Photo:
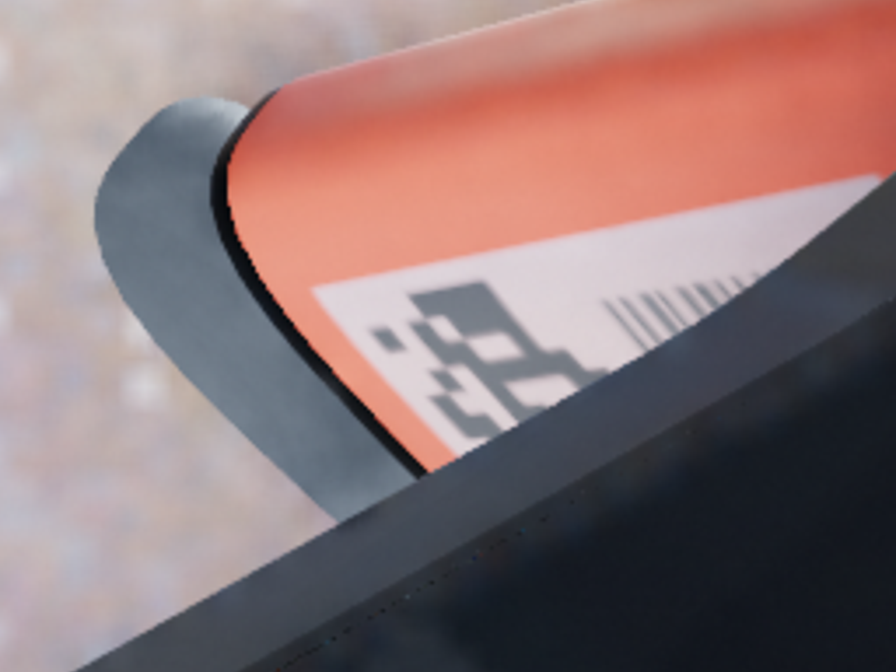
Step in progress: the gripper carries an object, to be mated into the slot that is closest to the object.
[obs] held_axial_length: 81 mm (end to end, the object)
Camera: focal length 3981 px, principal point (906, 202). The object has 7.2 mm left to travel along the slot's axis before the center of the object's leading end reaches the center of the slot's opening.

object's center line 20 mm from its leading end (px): (722, 272)
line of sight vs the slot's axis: 27°
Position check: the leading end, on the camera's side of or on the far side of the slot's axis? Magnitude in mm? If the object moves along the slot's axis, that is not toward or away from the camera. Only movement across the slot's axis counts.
far side, 1 mm
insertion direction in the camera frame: [-0.57, 0.11, 0.81]
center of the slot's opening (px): (335, 343)
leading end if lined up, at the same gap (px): (411, 329)
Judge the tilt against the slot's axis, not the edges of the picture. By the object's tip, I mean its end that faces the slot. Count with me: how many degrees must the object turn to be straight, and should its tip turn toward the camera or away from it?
8 degrees, away from the camera.
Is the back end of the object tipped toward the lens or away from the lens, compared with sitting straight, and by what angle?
Away from the lens, 8°
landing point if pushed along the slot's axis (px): (346, 341)
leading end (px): (423, 327)
